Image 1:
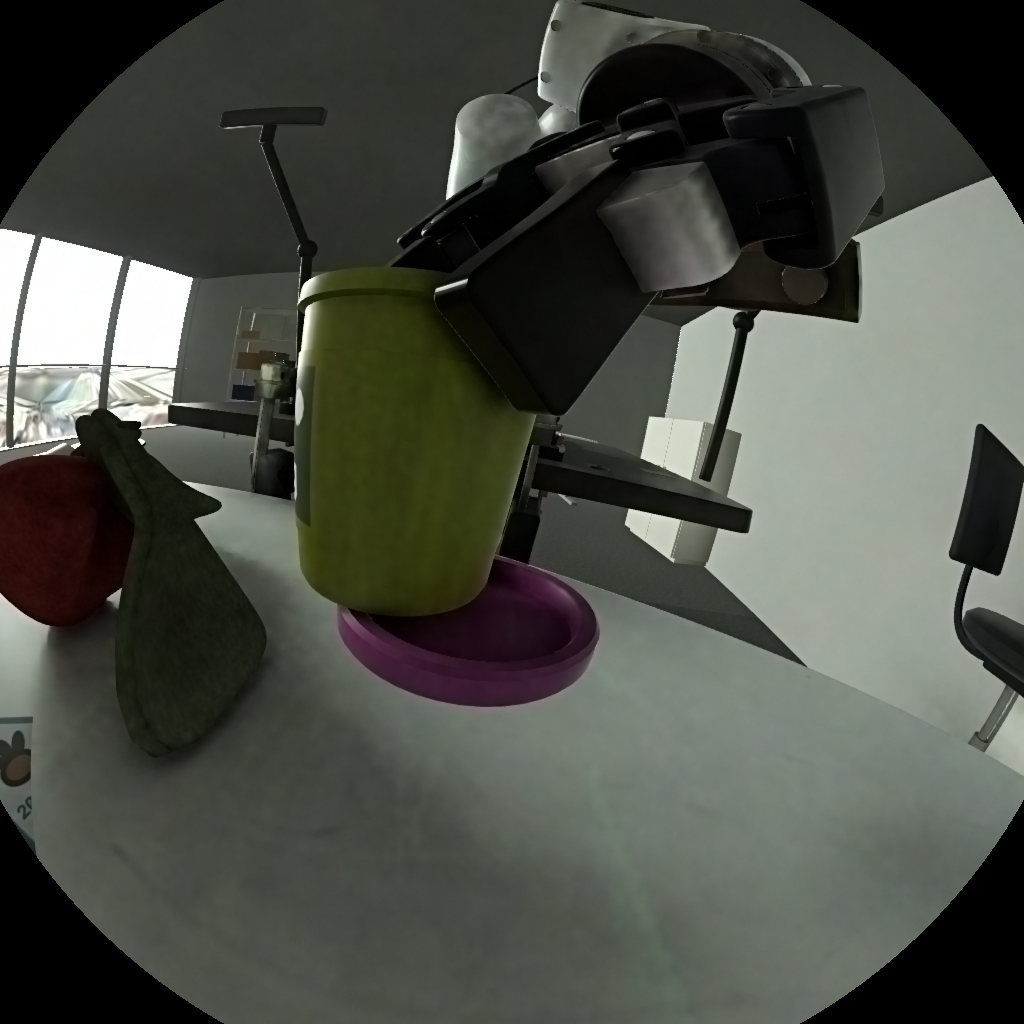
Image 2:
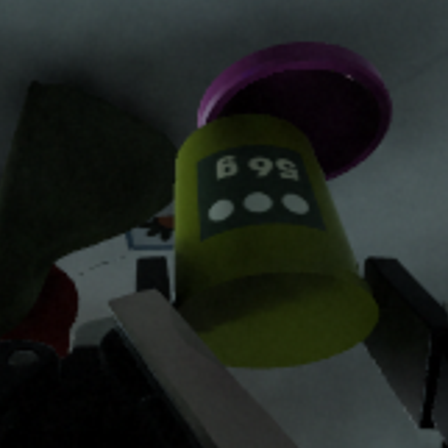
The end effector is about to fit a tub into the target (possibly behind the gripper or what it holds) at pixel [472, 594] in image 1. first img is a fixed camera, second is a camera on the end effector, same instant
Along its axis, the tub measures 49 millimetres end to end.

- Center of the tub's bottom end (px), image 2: [243, 158]
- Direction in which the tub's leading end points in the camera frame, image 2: [0.00, -0.75, 0.66]
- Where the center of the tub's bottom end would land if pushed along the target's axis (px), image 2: [243, 157]

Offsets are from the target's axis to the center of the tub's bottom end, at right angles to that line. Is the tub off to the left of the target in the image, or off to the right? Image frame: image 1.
It's off to the left.

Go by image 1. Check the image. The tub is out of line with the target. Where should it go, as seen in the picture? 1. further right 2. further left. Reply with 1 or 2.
1
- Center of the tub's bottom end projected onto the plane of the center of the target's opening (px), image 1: [393, 573]
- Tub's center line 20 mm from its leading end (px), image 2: [251, 219]

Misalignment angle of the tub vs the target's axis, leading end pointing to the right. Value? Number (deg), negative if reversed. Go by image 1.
1
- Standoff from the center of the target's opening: 0.6 mm
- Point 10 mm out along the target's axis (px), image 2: [301, 159]
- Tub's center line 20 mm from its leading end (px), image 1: [403, 470]
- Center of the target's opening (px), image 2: [295, 130]
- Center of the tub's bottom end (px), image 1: [393, 570]

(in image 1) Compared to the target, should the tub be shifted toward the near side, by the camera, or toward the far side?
Toward the near side, 4.5 mm.

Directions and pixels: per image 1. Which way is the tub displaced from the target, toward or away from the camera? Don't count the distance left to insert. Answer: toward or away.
away

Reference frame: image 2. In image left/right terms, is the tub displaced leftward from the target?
Yes

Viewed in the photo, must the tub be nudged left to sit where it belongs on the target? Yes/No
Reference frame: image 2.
No
